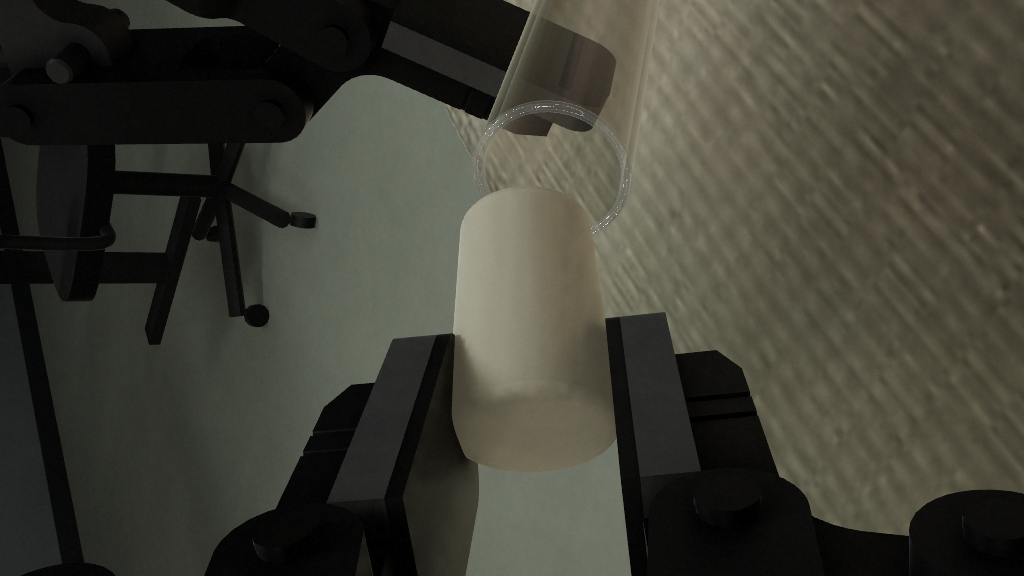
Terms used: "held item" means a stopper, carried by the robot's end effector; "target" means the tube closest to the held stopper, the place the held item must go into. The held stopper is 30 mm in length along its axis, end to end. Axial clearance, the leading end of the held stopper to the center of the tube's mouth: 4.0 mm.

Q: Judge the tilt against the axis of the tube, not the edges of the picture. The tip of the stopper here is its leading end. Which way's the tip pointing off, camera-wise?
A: Toward the camera.

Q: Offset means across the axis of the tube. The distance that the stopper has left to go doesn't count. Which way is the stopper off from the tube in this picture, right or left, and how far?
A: Left, 1.4 mm

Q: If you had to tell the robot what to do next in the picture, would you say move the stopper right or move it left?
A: I'd say move it right.

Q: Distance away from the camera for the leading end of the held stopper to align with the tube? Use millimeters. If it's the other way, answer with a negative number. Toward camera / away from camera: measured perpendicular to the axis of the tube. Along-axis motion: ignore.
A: -5.2

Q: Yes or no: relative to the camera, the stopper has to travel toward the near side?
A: Yes

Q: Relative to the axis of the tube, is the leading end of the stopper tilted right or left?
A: left

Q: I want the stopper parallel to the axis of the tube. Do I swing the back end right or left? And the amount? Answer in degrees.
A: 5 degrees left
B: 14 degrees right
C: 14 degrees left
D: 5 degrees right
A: C
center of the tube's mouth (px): [550, 177]
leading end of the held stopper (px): [525, 224]
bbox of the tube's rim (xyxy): [482, 114, 620, 236]
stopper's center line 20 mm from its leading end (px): [531, 359]
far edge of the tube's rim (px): [534, 234]
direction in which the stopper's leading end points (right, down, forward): [-0.02, -0.81, 0.59]
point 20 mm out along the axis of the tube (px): [526, 266]
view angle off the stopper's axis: 51 degrees
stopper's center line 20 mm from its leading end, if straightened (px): [497, 319]
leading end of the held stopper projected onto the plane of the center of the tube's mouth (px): [530, 208]
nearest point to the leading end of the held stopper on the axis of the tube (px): [546, 193]
